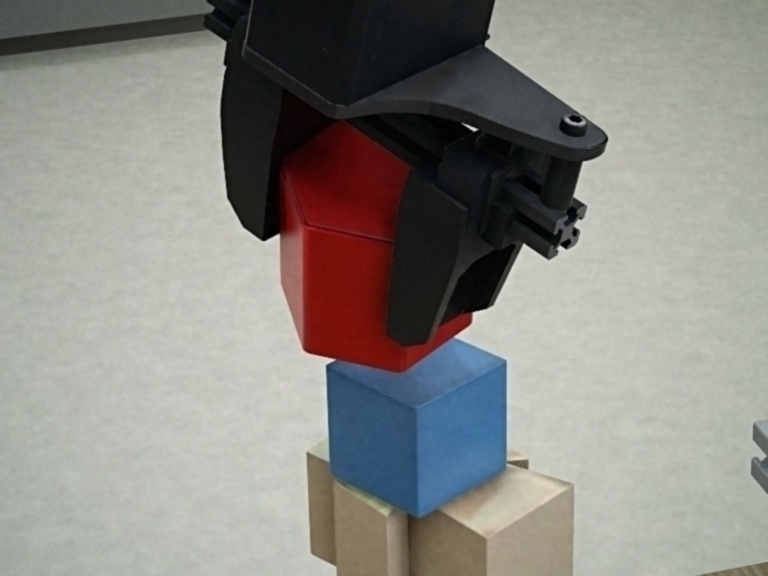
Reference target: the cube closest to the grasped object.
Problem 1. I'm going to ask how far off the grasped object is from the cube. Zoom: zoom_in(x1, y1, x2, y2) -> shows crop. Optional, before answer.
zoom_in(160, 0, 570, 410)
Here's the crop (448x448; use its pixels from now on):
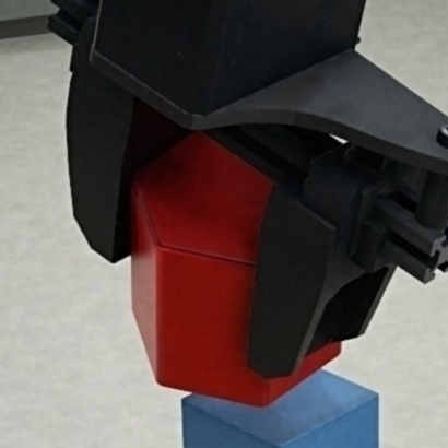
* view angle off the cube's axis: 62°
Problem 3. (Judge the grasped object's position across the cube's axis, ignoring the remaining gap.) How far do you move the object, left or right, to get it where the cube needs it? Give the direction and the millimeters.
8.9 mm right
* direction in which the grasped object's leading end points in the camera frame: [-0.02, 0.69, 0.72]
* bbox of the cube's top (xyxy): [178, 348, 381, 445]
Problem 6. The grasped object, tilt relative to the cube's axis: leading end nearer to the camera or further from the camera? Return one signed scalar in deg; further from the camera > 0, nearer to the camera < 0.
19
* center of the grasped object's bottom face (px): (235, 331)
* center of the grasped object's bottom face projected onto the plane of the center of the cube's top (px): (238, 401)
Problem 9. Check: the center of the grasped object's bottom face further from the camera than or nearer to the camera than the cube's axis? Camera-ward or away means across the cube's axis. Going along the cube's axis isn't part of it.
nearer
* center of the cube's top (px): (280, 395)
